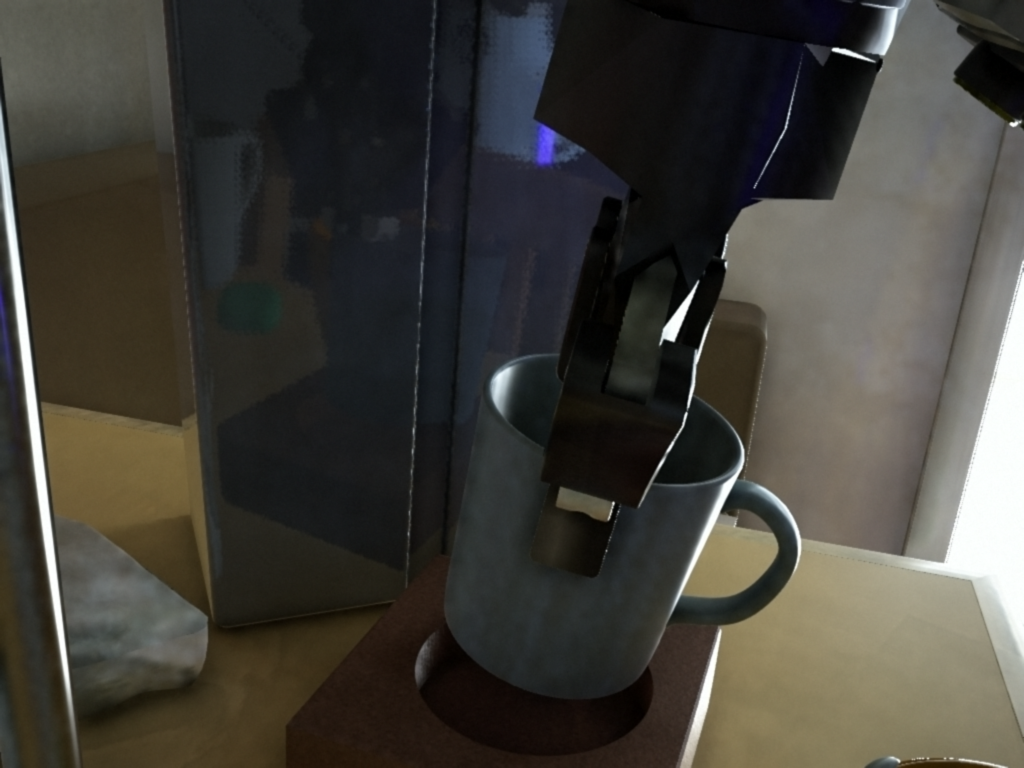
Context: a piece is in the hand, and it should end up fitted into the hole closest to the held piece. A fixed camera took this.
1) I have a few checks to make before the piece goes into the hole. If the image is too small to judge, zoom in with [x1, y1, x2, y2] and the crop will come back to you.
[250, 298, 720, 768]
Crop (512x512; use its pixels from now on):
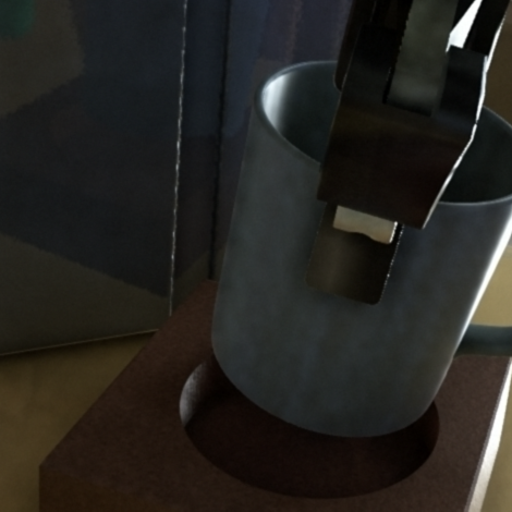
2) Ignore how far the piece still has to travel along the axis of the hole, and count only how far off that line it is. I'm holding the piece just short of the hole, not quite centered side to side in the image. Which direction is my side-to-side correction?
Leftward.
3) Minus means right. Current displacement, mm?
-3 mm
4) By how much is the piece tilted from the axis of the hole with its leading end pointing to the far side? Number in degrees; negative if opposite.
+4
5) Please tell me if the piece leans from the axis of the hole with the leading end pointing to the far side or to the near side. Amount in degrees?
Far side, 4°
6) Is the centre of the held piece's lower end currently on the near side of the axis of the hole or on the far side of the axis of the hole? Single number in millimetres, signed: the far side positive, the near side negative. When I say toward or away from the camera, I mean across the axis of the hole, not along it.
+14
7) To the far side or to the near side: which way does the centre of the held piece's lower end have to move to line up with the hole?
Near side
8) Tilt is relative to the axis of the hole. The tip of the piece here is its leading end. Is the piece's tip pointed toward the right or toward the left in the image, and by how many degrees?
Toward the left, 10°
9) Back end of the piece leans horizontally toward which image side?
Right
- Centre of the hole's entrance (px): x=309, y=407
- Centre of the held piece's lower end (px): x=323, y=353
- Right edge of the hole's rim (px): x=440, y=421
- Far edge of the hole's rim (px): x=317, y=334
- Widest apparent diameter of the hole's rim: 260 px
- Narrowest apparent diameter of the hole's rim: 163 px
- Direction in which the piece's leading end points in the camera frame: [-0.23, 0.88, 0.42]
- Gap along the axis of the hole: 12 mm
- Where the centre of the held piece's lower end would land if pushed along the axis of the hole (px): x=321, y=382
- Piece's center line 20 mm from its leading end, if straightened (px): x=328, y=302
